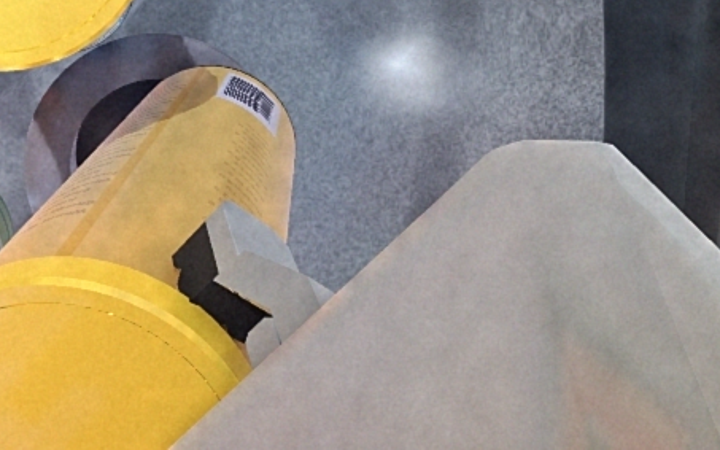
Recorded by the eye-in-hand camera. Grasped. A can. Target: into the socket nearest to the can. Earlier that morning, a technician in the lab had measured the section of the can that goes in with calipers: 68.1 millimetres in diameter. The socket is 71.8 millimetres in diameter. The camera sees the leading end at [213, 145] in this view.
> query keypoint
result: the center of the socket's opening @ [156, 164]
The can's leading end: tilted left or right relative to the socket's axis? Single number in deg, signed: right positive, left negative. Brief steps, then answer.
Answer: Leading end at [213, 145]
50 mm back along its center line: [194, 185]
If it were straight, that would be at [229, 163]
The difference has a component of 33.8 px left
At about 2.84 px/mm, that's 33.8 / 2.84 = 11.9 mm
Its tail end leans asin(11.9 / 50) = 14° that way, so its leading end points right
Final answer: 14
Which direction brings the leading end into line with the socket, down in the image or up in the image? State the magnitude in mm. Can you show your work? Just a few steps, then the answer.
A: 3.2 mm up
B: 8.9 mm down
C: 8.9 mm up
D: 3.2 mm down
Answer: Leading end at [213, 145], socket at [156, 164]
Gap along the axis ≈ 12.6 mm
Pushed straight in, it lands at [209, 142]
Its miss has a component of 20.9 px up in the image
Scale that way ≈ 2.35 px/mm
Offset = 20.9 / 2.35 = 8.9 mm
Final answer: B
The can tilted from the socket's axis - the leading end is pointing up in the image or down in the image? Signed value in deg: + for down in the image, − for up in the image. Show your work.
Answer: Leading end at [213, 145]
50 mm back along its center line: [194, 185]
If it were straight, that would be at [229, 163]
The difference has a component of 22.2 px down in the image
At about 2.85 px/mm, that's 22.2 / 2.85 = 7.8 mm
Its tail end leans asin(7.8 / 50) = 9° that way, so its leading end points up in the image
Final answer: -9
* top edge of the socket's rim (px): [156, 79]
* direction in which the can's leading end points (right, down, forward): [0.12, -0.19, 0.98]
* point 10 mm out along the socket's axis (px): [157, 167]
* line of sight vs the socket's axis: 9°
